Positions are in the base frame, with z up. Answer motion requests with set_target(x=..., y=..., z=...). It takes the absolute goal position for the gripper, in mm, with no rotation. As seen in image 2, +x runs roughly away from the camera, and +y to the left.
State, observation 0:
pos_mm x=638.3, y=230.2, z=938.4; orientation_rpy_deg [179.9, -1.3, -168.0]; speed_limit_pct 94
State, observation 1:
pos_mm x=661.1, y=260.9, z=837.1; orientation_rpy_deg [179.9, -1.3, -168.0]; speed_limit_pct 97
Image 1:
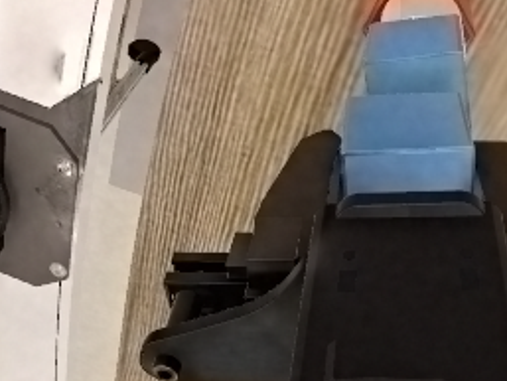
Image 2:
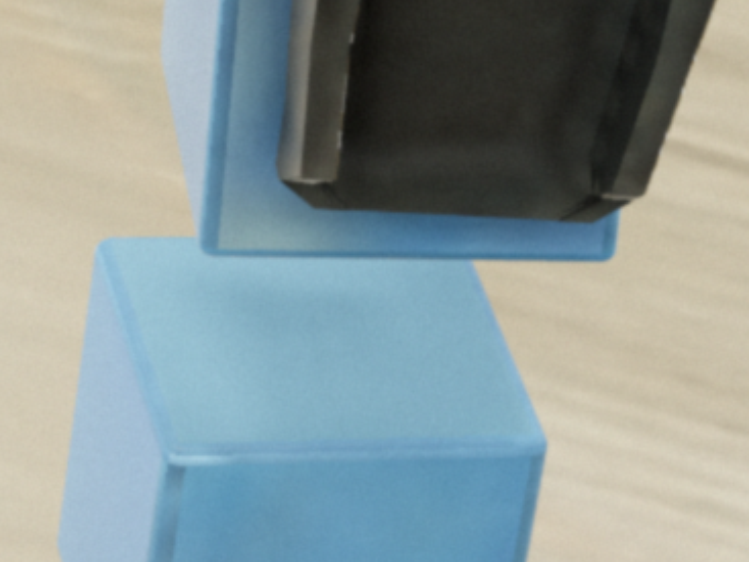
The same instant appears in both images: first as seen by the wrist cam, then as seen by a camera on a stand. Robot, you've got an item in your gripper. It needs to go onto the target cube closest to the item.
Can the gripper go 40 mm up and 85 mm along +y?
set_target(x=661.1, y=345.9, z=877.1)
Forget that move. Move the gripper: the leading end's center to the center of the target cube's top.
set_target(x=664.3, y=263.5, z=818.6)
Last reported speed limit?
97%
